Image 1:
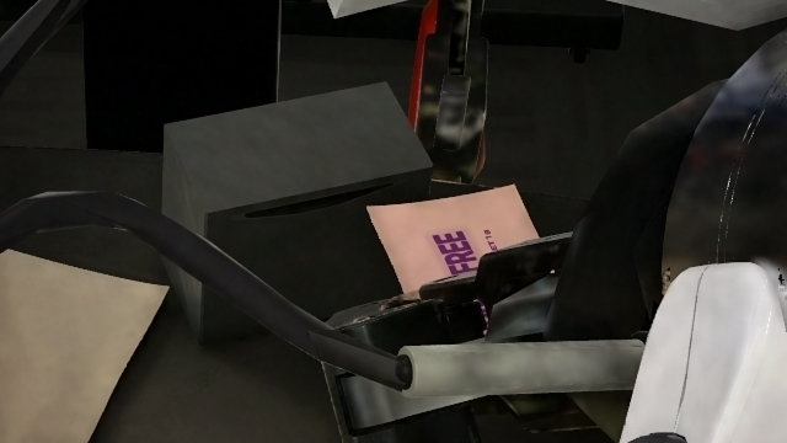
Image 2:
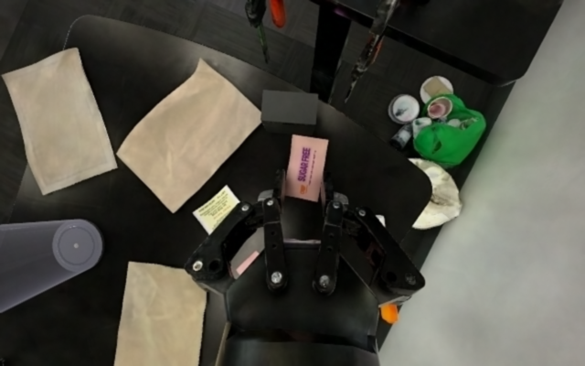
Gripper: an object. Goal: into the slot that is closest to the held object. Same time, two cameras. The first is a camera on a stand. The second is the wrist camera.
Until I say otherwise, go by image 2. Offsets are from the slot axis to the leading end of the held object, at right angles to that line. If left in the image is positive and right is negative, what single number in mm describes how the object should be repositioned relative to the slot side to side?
+23.7 mm

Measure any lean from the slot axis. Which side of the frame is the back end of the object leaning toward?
Left

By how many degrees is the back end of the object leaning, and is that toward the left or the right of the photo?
4°, toward the left.

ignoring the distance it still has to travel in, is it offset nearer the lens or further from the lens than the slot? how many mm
nearer the lens, 8.5 mm

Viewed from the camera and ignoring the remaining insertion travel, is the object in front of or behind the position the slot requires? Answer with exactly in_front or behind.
in_front
